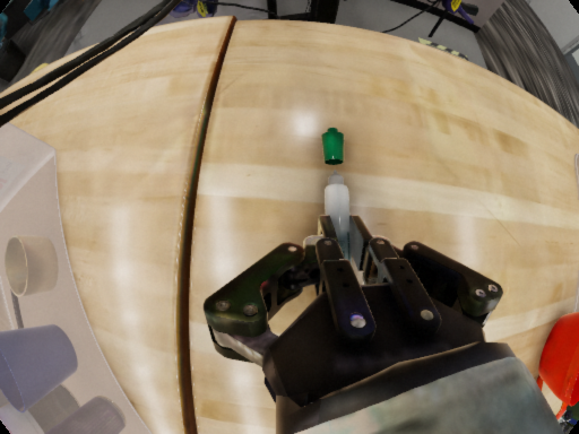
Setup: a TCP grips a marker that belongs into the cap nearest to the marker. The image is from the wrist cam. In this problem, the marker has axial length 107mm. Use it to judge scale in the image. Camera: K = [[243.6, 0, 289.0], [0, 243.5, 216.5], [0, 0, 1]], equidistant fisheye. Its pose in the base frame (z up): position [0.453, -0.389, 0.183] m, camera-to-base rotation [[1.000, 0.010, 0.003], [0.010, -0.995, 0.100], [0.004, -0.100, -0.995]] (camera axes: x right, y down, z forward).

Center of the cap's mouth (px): (333, 161)
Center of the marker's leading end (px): (334, 169)
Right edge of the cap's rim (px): (342, 161)
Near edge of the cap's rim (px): (333, 158)
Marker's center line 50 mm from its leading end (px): (338, 234)
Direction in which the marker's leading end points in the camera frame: [0.01, -0.96, 0.29]
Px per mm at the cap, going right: 1.3
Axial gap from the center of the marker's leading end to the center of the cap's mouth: 5.7 mm
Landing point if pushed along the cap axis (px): (334, 162)
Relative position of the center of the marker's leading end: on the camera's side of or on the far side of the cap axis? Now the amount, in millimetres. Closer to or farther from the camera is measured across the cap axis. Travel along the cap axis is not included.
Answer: Can't tell exactly from this view: somewhere between 7.0 mm to the camera's side and 5.0 mm to the far side. I'd look again from closer, or from another side.
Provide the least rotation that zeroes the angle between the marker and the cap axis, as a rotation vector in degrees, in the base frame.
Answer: [11, 0, 0]
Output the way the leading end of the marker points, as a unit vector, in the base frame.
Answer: [0.00, 0.98, -0.20]
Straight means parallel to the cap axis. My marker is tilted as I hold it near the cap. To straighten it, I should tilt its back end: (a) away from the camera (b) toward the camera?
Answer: a
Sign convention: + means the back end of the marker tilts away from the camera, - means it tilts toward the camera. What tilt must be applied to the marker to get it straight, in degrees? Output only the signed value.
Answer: +11
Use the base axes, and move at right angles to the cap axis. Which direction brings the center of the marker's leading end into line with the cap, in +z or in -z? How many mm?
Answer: Hard to tell from this view: somewhere between 3.0 mm -z and 7.0 mm +z. A closer look or another angle would help.
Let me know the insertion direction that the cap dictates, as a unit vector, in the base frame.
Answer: [0.00, 1.00, 0.00]
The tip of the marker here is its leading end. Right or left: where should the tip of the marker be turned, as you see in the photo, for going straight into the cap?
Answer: right
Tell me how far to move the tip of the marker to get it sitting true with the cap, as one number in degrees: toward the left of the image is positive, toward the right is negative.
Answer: -2°
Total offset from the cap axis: 2.4 mm
